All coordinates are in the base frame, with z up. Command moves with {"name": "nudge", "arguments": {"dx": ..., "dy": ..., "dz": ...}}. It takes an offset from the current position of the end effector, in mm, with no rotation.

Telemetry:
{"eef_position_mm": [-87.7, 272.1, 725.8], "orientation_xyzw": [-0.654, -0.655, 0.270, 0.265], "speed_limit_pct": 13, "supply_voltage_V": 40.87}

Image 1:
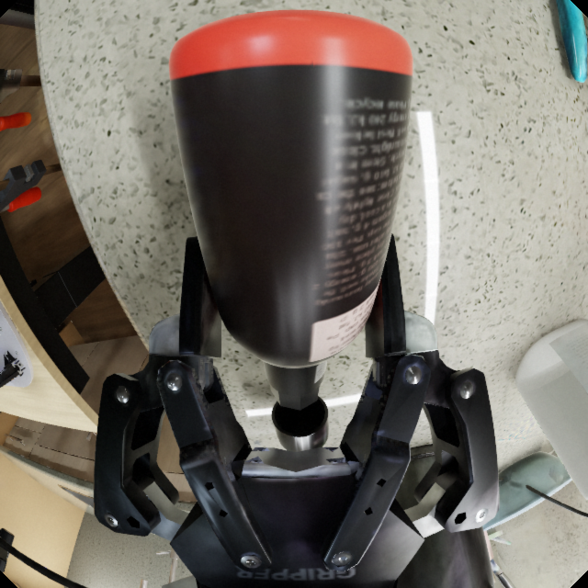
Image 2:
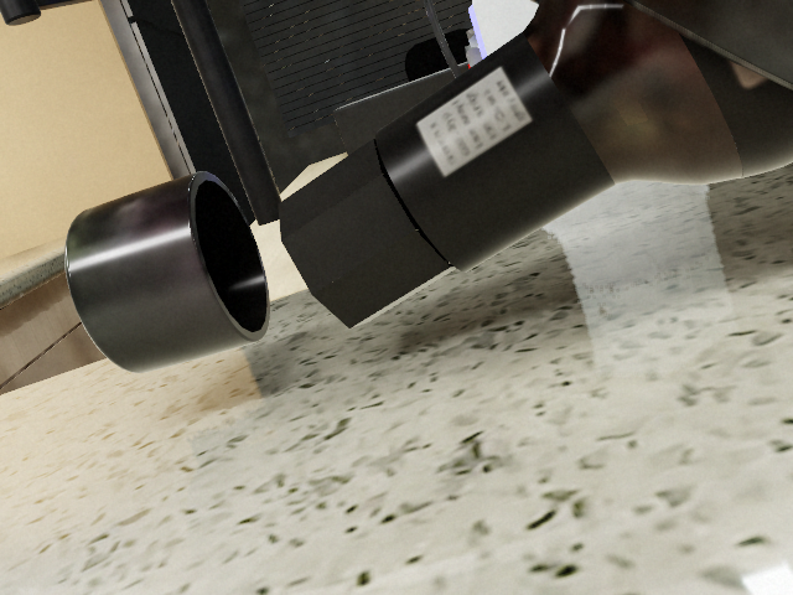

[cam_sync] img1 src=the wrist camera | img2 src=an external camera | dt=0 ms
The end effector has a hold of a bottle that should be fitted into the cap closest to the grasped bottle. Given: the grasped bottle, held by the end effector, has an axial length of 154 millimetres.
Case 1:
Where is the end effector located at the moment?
[-87.7, 272.1, 725.8]
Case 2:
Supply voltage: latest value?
40.87 V
